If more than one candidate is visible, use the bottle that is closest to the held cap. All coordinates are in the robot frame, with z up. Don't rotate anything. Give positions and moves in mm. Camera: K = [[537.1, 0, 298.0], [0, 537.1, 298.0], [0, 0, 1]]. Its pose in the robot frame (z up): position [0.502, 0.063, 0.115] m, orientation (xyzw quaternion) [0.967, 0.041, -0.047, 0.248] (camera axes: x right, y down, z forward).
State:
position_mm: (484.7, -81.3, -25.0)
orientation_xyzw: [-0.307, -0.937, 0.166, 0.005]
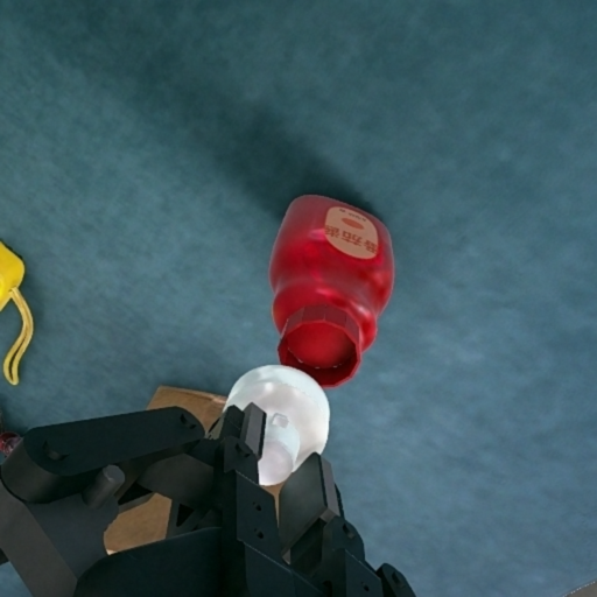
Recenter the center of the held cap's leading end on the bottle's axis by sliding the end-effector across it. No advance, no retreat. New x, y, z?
(498.8, -67.1, -25.0)

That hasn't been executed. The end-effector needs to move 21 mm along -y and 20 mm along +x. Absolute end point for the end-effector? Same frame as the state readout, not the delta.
(504.7, -102.3, -25.0)
